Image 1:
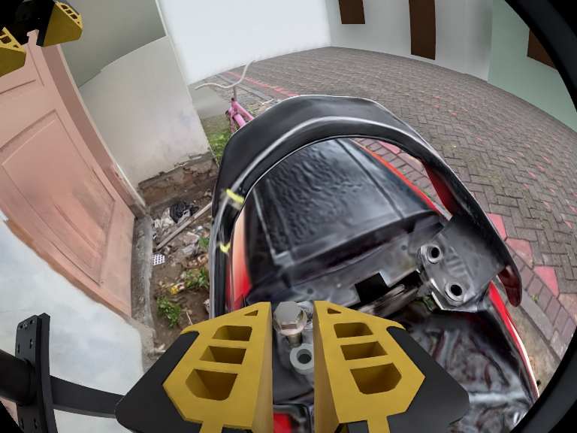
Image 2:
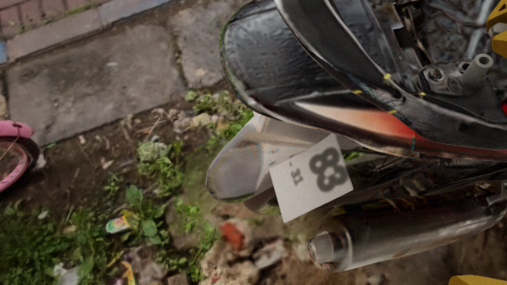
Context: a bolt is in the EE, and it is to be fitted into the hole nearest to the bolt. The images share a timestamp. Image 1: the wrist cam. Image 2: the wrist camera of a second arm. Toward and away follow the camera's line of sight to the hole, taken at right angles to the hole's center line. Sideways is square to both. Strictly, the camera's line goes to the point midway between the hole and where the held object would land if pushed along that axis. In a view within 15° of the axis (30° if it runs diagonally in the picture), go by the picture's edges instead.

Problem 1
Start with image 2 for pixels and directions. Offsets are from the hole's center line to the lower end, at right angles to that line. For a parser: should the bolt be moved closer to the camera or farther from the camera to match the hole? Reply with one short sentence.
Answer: It should be moved farther from the camera.
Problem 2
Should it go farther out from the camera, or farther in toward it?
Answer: Farther out from the camera, 5.0 mm.
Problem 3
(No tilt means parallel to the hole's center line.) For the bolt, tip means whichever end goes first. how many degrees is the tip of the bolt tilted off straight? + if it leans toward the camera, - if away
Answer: -9°
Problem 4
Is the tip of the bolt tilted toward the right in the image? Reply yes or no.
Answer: yes
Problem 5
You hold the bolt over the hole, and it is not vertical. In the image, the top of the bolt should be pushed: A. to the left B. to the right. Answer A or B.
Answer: B
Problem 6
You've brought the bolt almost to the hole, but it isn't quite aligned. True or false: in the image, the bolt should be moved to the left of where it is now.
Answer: False
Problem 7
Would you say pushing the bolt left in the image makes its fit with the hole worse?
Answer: Yes
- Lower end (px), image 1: (295, 342)
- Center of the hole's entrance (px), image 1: (304, 356)
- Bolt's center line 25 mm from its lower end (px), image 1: (289, 315)
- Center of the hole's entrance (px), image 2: (484, 60)
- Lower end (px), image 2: (491, 48)
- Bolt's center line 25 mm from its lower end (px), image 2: (500, 29)
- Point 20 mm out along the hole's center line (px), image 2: (495, 45)
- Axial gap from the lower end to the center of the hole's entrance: 20.4 mm
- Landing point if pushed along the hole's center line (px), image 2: (480, 63)
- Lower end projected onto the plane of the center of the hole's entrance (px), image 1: (297, 349)
